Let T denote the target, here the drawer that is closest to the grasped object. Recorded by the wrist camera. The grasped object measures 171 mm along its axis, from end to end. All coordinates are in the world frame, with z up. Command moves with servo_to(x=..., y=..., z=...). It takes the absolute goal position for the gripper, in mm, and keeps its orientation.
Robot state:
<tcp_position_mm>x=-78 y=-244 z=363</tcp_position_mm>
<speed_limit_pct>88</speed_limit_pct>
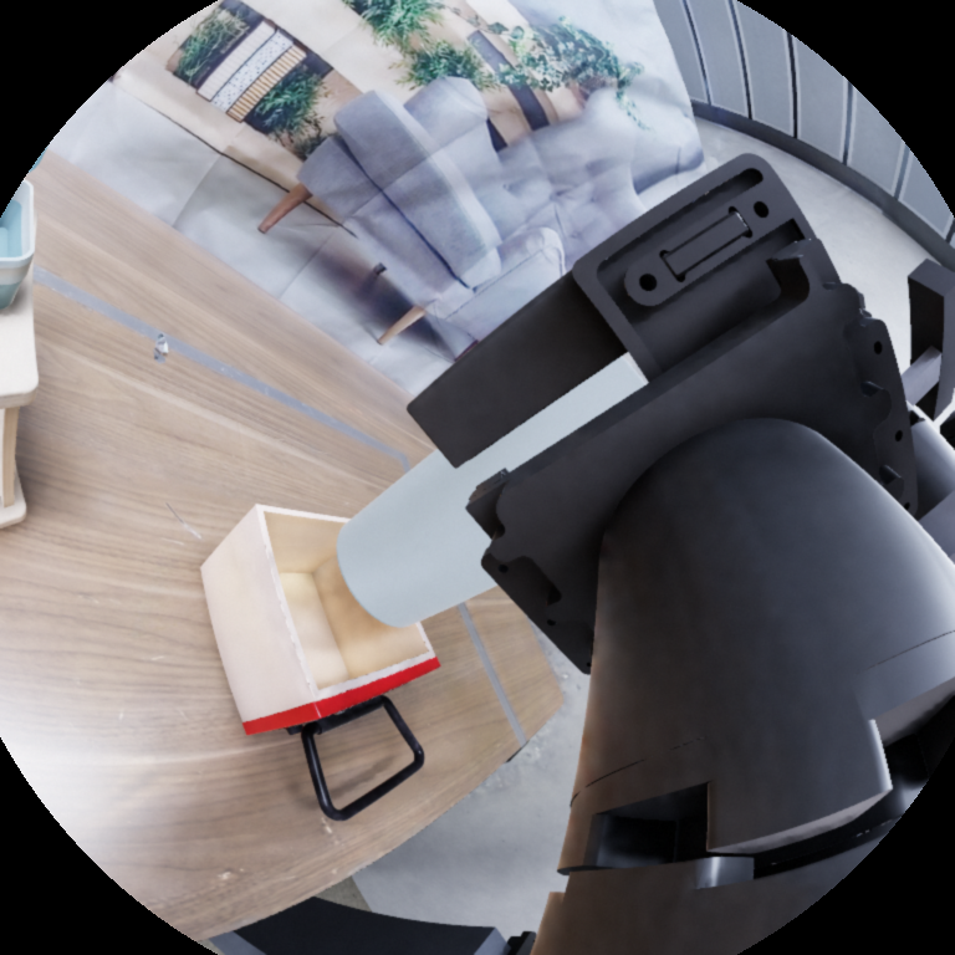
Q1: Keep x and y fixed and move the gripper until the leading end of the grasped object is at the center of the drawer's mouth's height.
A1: servo_to(x=-78, y=-244, z=340)
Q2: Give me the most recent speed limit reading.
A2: 88%
